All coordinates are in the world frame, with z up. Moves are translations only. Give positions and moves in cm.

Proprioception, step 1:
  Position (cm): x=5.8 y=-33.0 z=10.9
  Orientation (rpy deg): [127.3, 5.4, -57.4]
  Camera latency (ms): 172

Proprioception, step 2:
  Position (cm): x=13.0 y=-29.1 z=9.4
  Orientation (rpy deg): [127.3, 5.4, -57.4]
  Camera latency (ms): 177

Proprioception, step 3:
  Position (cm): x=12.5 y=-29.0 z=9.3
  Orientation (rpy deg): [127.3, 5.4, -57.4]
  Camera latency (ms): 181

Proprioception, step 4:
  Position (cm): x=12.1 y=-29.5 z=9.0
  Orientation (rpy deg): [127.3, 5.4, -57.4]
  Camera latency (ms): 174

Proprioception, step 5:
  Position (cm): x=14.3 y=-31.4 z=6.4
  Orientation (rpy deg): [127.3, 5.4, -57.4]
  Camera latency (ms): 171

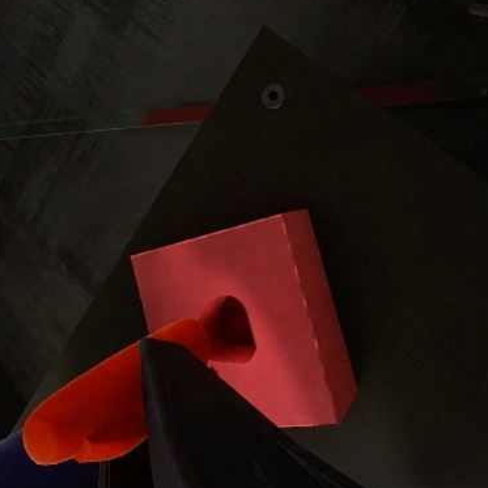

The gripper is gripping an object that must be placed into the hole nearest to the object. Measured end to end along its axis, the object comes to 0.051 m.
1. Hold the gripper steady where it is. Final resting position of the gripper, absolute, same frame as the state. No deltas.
x=14.3 y=-31.4 z=6.4
